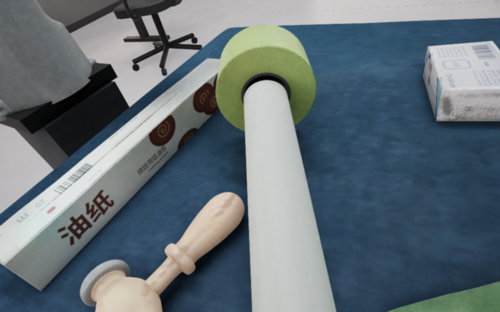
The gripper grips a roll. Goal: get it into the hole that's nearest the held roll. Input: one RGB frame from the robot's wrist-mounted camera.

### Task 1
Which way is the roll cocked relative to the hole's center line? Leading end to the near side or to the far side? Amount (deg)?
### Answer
Near side, 3.9°
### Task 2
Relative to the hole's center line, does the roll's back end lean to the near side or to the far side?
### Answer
Far side
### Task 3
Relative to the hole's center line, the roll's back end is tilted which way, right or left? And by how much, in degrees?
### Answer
Right, 1.1°
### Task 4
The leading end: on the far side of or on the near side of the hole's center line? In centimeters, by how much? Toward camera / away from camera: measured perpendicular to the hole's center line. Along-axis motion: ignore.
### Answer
0.0 cm
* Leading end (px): (265, 99)
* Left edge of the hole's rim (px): (244, 98)
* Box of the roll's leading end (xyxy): [243, 80, 287, 116]
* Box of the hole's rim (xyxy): [243, 75, 287, 114]
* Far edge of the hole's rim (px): (267, 114)
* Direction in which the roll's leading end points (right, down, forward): [-0.04, -0.72, 0.69]
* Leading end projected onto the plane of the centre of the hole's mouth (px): (265, 95)
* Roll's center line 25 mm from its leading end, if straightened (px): (267, 117)
